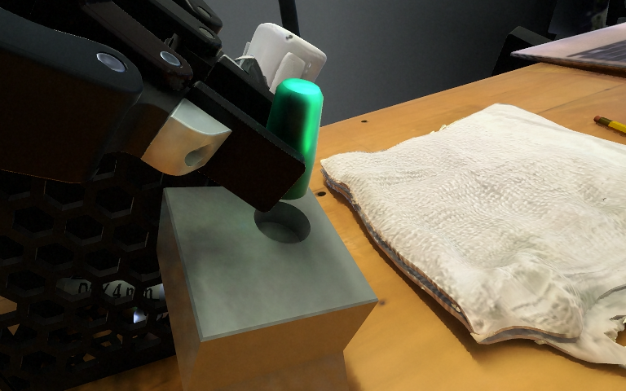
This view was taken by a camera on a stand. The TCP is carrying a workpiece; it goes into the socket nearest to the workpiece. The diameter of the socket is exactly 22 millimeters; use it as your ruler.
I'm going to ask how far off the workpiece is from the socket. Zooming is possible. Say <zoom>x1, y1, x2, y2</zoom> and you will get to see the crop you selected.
<zoom>150, 70, 400, 320</zoom>
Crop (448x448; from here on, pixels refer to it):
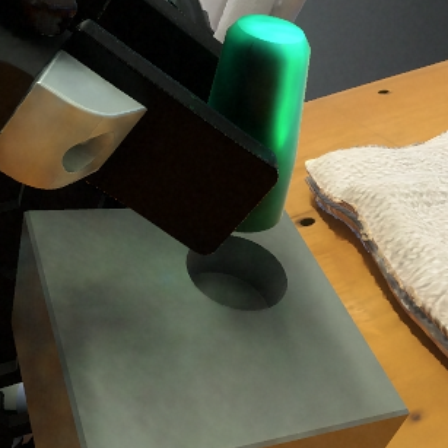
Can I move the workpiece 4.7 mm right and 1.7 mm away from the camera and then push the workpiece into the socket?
No. Swing the workpiece's rear end 6° right, pivoting on its leading end. Then make that move, and guide it straight in.
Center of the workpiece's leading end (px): [237, 202]
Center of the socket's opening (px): [237, 270]
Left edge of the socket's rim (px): [187, 252]
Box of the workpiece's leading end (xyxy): [190, 175, 283, 232]
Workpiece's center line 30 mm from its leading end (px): [269, 55]
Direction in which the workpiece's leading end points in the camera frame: [-0.22, 0.78, 0.58]
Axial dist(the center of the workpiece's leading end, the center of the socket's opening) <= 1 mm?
No
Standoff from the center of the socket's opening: 17.3 mm
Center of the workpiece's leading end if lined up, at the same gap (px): [262, 206]
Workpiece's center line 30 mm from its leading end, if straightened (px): [287, 61]
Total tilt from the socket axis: 6°
